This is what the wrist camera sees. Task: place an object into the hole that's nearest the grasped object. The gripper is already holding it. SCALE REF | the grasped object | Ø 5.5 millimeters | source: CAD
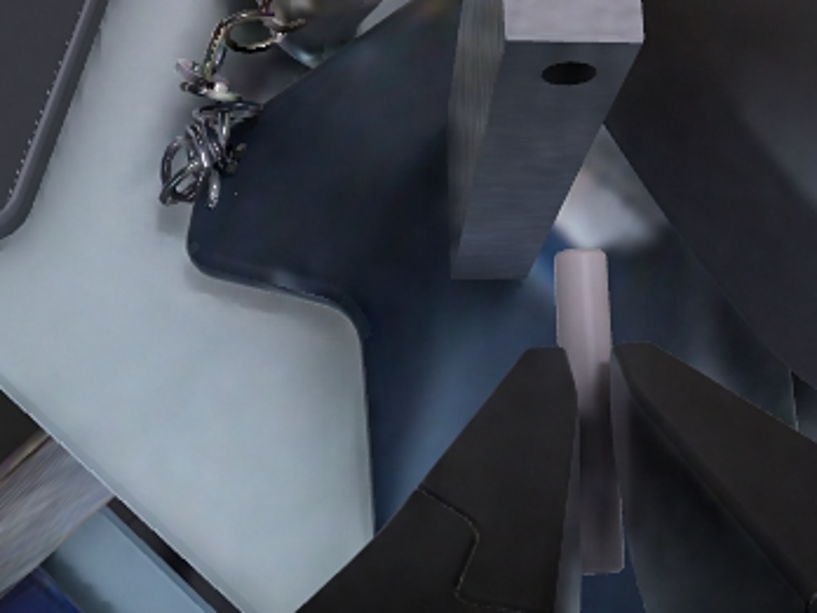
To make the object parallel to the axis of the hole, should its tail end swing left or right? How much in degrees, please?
0 degrees
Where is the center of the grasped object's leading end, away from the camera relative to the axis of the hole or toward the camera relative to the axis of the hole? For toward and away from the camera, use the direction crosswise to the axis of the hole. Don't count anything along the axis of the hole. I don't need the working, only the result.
away
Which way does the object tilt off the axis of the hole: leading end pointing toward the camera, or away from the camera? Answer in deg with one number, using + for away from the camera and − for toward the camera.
-4
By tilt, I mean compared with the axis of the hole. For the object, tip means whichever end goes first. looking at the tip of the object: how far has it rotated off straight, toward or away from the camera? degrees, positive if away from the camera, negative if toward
-4°
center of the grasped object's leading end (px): [579, 252]
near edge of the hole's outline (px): [568, 61]
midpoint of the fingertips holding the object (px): [581, 394]
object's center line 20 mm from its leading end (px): [590, 442]
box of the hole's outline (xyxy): [540, 61, 597, 85]
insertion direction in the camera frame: [-0.05, -0.96, 0.27]
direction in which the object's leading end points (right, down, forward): [-0.05, -0.98, 0.20]
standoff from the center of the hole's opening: 19.9 mm
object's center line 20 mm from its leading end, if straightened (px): [590, 441]
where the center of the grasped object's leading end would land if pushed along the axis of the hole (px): [569, 80]
